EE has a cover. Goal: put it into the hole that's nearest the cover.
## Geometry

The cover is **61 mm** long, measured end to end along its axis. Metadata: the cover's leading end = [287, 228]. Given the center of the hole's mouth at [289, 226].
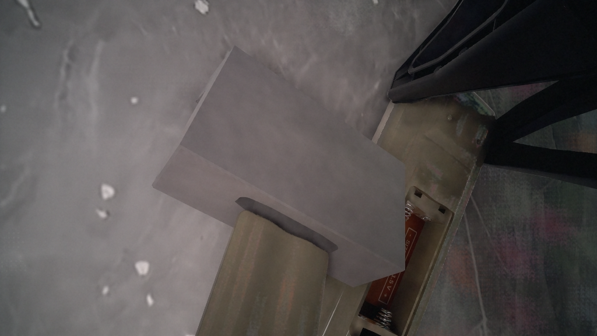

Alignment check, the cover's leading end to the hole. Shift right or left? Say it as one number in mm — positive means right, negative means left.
0
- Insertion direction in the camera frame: [0.19, -0.75, 0.63]
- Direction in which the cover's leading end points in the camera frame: [0.18, -0.75, 0.64]
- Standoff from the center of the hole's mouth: 0 mm
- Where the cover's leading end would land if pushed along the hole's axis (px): [288, 226]
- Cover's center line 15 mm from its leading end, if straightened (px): [272, 290]
